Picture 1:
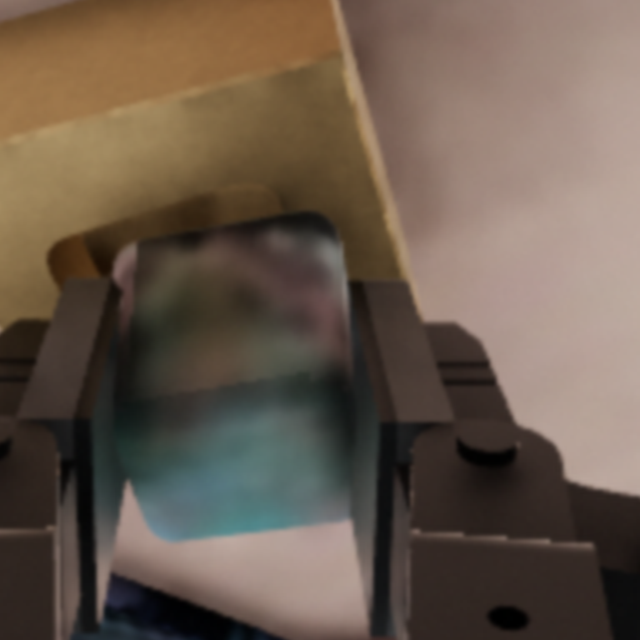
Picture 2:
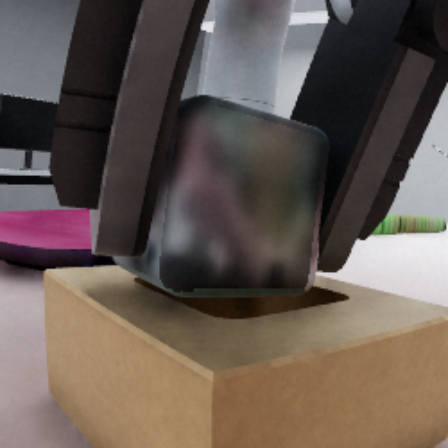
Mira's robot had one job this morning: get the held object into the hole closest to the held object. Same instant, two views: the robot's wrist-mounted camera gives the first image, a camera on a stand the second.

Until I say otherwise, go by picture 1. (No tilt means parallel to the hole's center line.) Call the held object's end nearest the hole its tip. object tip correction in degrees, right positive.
-3.8
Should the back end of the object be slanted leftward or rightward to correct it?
It should be slanted rightward.
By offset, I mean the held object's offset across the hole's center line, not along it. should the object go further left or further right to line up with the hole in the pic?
further left
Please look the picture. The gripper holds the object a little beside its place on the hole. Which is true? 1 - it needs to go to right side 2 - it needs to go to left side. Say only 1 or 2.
2
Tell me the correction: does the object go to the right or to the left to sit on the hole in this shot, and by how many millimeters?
To the left, 6.1 millimeters
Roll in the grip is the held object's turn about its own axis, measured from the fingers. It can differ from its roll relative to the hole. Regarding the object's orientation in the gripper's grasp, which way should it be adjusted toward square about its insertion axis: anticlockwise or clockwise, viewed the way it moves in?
Clockwise
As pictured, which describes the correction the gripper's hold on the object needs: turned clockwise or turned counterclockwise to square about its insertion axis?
It needs to be turned clockwise.
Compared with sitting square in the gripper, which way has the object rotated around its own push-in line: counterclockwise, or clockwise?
It has rotated counterclockwise, by 10.7 degrees.
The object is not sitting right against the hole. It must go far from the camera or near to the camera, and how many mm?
Far from the camera, by 1.3 mm.
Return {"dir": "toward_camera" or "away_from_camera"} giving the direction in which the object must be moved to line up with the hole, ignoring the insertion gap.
{"dir": "away_from_camera"}
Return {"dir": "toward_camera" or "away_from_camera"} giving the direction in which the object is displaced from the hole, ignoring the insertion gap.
{"dir": "toward_camera"}
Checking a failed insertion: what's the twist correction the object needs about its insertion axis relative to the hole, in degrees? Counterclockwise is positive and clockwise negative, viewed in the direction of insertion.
5.3°
